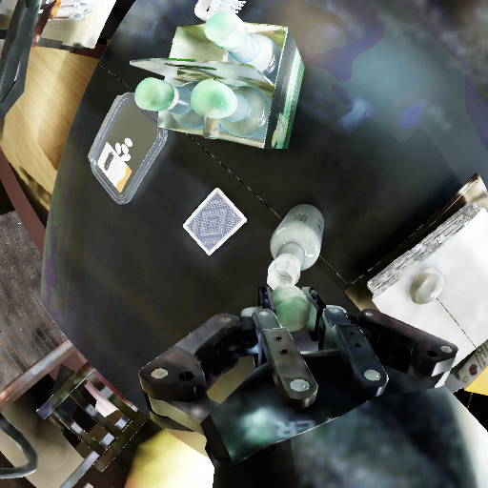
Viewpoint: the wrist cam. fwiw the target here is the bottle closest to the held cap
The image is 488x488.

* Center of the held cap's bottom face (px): (285, 301)
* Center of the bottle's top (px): (280, 280)
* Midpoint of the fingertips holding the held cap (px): (284, 300)
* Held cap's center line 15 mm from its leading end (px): (290, 311)
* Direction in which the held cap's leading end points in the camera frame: [-0.02, -0.22, 0.98]
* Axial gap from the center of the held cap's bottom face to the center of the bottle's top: 1.24 cm
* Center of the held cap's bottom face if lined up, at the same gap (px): (276, 289)
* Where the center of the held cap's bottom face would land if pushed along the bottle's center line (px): (289, 291)

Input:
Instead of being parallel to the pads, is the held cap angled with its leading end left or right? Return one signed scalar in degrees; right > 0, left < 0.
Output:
-1

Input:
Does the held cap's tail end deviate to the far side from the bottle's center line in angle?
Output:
No

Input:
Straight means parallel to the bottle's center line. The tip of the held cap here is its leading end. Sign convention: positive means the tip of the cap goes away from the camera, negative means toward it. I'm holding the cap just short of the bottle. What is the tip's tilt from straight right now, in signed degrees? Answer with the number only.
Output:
14

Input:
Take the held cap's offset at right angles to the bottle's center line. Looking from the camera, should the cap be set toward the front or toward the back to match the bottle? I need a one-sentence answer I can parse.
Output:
It should be set toward the front.

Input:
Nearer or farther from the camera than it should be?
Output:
farther

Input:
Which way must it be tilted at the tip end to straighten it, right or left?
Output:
right

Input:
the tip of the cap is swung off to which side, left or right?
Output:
left
